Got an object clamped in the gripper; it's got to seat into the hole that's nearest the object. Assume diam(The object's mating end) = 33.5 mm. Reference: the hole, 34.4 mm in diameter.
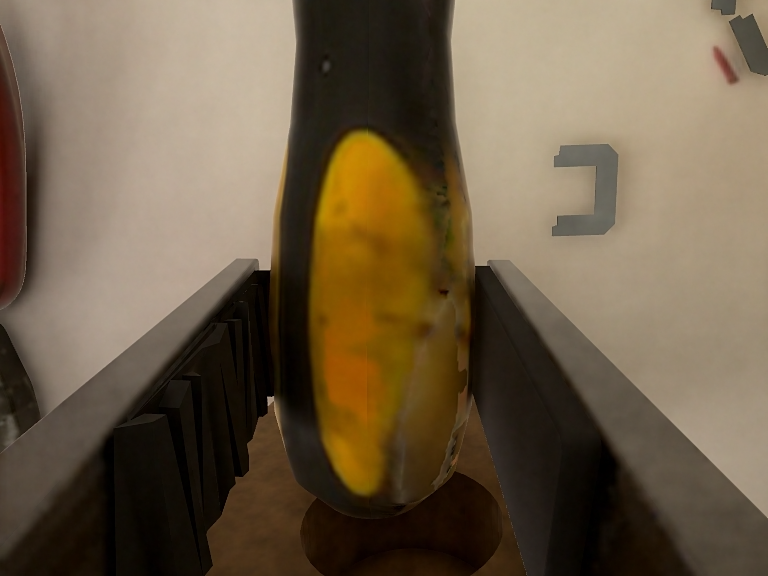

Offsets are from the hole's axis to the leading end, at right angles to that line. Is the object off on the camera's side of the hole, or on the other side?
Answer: the other side
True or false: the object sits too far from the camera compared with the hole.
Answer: True
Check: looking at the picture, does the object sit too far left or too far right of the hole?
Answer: Too far left
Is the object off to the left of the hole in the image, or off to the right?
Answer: It's off to the left.
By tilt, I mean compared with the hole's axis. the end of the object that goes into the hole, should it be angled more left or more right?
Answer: right
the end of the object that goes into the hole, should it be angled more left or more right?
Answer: right
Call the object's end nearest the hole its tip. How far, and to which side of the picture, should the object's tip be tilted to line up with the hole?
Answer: 5° to the right
